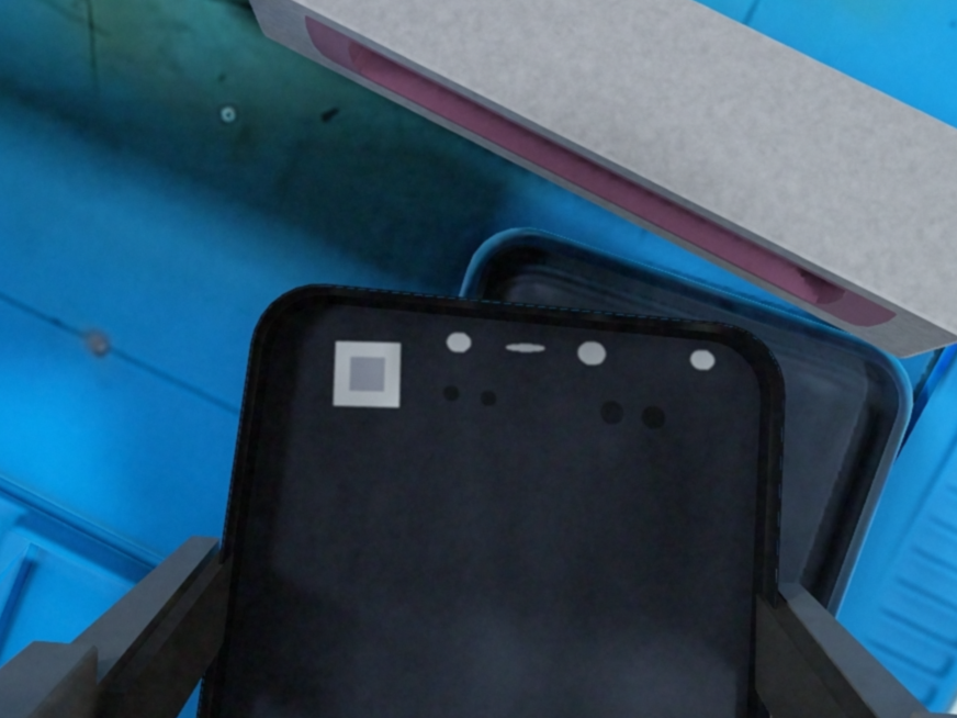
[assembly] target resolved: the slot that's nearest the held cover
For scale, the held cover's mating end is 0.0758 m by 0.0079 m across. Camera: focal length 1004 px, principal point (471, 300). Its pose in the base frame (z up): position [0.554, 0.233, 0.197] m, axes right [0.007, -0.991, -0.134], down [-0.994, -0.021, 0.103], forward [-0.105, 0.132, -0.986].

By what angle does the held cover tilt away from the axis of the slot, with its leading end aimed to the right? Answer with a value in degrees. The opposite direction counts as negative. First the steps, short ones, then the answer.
Leading end at (522, 304)
50 mm back along its center line: (488, 665)
If it were straight, that would be at (354, 622)
The difference has a component of 138.4 px to the right
At about 7.39 px/mm, that's 138.4 / 7.39 = 18.7 mm
Its rear end leans asin(18.7 / 50) = 22° that way, so its leading end points to the left
Final answer: -22

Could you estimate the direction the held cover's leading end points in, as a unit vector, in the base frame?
[0.95, -0.05, -0.31]

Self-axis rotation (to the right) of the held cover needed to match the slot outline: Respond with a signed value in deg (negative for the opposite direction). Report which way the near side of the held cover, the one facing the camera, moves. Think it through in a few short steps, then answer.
Across its leading end, its midline runs from (296, 282) to (750, 327)
Matched to the slot, that would run from (296, 281) to (748, 328)
So it's rolled about 1° to the left
Final answer: 1

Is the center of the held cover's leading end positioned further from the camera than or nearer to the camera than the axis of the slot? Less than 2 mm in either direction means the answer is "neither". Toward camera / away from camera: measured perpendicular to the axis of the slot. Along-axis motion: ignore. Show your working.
Leading end at (522, 304), slot at (588, 175)
Gap along the axis ≈ 20.7 mm
Pushed straight in, it lands at (586, 183)
Its miss has a component of 8.3 px further from the camera
Scale that way ≈ 2.23 px/mm
Offset = 8.3 / 2.23 = 3.7 mm
Final answer: Further

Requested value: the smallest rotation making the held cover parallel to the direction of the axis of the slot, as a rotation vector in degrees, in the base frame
[-7, 2, -21]

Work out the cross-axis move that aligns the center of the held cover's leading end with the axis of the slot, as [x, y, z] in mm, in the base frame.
[1.2, -0.3, 3.5]

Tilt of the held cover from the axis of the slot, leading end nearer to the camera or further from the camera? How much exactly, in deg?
Further, 2 degrees

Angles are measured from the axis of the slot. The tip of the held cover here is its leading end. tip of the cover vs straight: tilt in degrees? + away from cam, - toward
+2°

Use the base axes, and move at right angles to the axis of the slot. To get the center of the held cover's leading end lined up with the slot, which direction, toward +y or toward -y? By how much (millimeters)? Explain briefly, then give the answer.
Move to the right ≈ -0.3 mm, along [-0.45, -0.89, -0.03]
Move further from the camera ≈ -3.7 mm, along [-0.27, 0.17, -0.95]
y: -0.3 × -0.89 + -3.7 × 0.17 = -0.4 mm
Final answer: -y, 0.4 mm

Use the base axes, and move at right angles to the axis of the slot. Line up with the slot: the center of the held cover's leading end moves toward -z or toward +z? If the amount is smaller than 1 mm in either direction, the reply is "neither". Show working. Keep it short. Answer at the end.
Move to the right ≈ -0.3 mm, along [-0.45, -0.89, -0.03]
Move further from the camera ≈ -3.7 mm, along [-0.27, 0.17, -0.95]
z: -0.3 × -0.03 + -3.7 × -0.95 = 3.5 mm
Final answer: +z

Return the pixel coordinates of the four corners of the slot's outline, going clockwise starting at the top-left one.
(345, 37), (851, 293), (822, 308), (353, 70)

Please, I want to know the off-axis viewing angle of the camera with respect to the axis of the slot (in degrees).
71 degrees

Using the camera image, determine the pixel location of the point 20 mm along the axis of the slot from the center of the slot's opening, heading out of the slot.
(524, 294)

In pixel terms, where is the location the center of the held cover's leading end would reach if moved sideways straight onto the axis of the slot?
(522, 299)

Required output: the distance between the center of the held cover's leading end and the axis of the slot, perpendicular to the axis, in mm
3.8 mm
